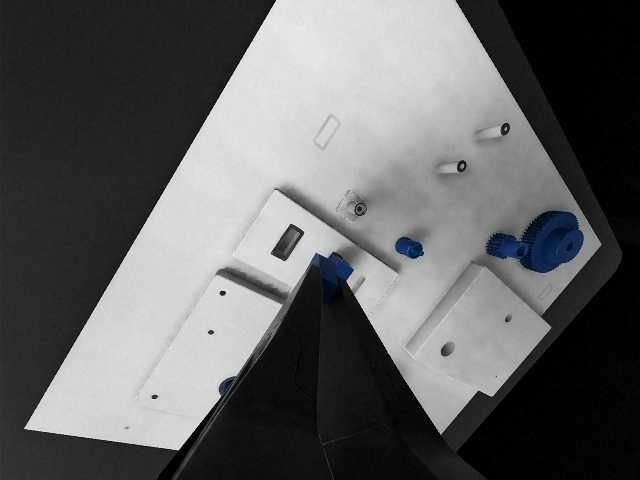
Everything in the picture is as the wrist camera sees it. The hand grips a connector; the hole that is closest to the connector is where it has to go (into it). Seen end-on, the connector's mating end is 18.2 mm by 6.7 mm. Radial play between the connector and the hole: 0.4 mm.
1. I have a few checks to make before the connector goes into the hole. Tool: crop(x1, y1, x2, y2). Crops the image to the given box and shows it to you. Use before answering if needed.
crop(230, 190, 360, 320)
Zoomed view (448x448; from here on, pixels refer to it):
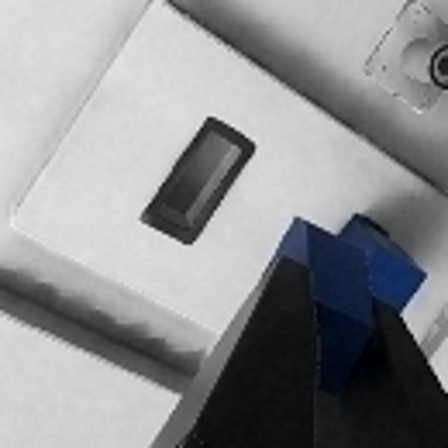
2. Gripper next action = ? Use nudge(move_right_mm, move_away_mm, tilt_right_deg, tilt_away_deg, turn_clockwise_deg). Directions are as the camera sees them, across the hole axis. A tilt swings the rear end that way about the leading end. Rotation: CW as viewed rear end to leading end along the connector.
nudge(-7.8, -10.1, 0, 4, 5)
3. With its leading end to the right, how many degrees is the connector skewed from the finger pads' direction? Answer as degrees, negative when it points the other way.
0
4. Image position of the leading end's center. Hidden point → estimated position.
(286, 275)
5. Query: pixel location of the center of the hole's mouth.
(199, 182)
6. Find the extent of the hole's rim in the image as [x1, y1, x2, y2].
[154, 129, 244, 232]
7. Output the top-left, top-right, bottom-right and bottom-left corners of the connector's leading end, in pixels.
(295, 214), (332, 233), (277, 333), (239, 317)
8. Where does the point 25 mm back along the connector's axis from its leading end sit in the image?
(322, 345)
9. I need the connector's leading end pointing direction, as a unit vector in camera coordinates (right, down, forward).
[-0.21, -0.19, 0.96]
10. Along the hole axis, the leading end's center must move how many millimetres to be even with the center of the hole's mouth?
30.5 mm
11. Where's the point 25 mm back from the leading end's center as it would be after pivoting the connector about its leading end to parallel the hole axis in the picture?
(327, 359)
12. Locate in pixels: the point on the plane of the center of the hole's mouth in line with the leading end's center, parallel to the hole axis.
(255, 212)
